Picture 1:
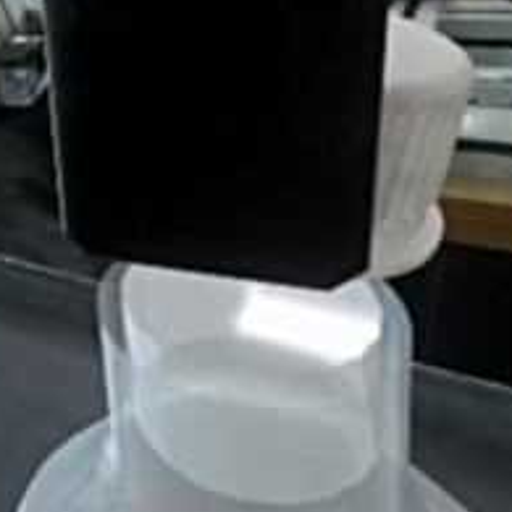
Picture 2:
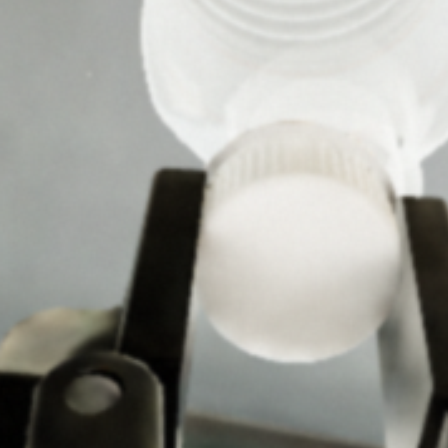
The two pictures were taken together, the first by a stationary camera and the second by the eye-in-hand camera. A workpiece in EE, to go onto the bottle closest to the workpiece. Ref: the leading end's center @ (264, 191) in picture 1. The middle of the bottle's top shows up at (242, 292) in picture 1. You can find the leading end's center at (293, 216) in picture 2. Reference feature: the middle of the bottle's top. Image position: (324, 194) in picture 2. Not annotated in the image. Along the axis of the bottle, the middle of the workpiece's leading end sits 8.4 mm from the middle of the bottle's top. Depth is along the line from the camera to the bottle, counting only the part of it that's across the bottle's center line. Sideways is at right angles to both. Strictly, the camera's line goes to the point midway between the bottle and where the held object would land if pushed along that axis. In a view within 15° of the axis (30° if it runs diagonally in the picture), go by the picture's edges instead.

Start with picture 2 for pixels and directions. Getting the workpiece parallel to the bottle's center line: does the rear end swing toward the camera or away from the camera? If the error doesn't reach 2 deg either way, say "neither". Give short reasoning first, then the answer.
Leading end at (293, 216)
10 mm back along its center line: (295, 250)
If it were straight, that would be at (294, 264)
The difference has a component of 12.5 px toward the camera
At about 6.39 px/mm, that's 12.5 / 6.39 = 2.0 mm
Its rear end leans asin(2.0 / 10) = 12° that way, so its leading end points away from the camera
Answer: Away
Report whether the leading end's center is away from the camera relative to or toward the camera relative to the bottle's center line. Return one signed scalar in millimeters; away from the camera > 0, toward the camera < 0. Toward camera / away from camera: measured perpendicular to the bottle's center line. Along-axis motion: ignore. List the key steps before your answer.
Picture 2: leading end at (293, 216), bottle at (324, 194)
Picture 1: leading end at (264, 191), bottle at (242, 292)
Let g be the gap along the axis, d the offset away from picture 2's camera, and s the offset to the right in picture 2
s ≈ -4.3 mm
In picture 2 it looks 2.6 mm out along the axis: 0.57 g + 0.82 d + 0.02 s = 2.6
In picture 1 it looks 9.4 mm out along the axis: 0.81 g - 0.02 d - 0.58 s = 9.4
Solving: g = 8.5 mm, d = -2.6 mm
Answer: -2.6
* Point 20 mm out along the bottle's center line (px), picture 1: (232, 97)
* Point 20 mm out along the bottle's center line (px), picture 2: (330, 286)
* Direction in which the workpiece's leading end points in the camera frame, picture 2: [0.02, -0.38, 0.93]
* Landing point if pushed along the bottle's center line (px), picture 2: (292, 180)
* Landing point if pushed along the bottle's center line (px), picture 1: (267, 267)
